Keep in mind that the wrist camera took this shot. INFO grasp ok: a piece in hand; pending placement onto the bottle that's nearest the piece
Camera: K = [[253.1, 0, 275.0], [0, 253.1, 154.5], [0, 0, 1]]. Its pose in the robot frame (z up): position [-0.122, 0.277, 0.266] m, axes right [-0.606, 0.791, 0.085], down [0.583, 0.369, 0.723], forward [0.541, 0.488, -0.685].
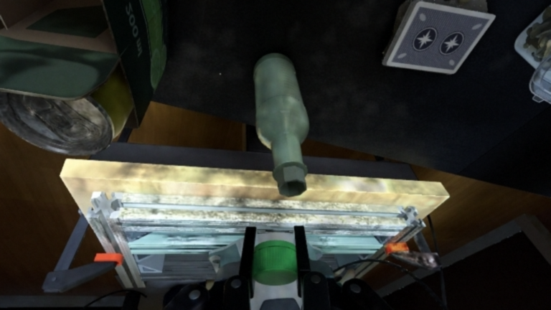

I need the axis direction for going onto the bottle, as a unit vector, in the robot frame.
[0.00, 0.00, -1.00]

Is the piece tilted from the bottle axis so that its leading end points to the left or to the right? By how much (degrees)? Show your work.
Leading end at (275, 250)
10 mm back along its center line: (275, 267)
If it were straight, that would be at (276, 267)
The difference has a component of 1.1 px to the left
At about 1.76 px/mm, that's 1.1 / 1.76 = 0.6 mm
Its back end leans asin(0.6 / 10) = 3° that way, so its leading end points to the right
So: 3° right

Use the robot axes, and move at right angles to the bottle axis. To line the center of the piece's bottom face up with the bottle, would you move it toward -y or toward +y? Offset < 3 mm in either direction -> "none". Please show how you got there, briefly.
Move to the right ≈ 15.9 mm, along [-0.68, 0.74, 0.00]
Move further from the camera ≈ -2.1 mm, along [0.74, 0.68, 0.00]
y: 15.9 × 0.74 + -2.1 × 0.68 = 10.3 mm
So: +y

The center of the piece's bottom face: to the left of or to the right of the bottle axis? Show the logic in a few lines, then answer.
Leading end at (275, 250), bottle at (292, 188)
Gap along the axis ≈ 41.2 mm
Pushed straight on, it lands at (270, 193)
Its miss has a component of 22.6 px to the left
Scale that way ≈ 1.42 px/mm
Offset = 22.6 / 1.42 = 15.9 mm
So: left

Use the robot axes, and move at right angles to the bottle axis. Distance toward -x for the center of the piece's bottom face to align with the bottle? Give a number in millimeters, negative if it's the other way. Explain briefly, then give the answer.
Move to the right ≈ 15.9 mm, along [-0.68, 0.74, 0.00]
Move further from the camera ≈ -2.1 mm, along [0.74, 0.68, 0.00]
x: 15.9 × -0.68 + -2.1 × 0.74 = -12.4 mm
So: +12.4

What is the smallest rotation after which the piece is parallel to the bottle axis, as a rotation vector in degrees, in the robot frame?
[-4, 0, 0]

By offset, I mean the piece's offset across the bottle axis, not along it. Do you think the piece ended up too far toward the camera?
No

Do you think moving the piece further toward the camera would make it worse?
No

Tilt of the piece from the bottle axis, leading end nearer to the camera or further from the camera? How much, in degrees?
3° further

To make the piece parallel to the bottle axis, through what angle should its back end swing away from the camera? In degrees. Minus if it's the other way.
+3

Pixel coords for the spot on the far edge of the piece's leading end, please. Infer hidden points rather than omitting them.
(277, 259)

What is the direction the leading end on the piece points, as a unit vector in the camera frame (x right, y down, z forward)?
[-0.02, -0.70, 0.72]

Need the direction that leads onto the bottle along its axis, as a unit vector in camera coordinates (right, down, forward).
[-0.09, -0.72, 0.69]

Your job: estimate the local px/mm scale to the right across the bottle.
1.4

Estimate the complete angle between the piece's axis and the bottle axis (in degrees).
4
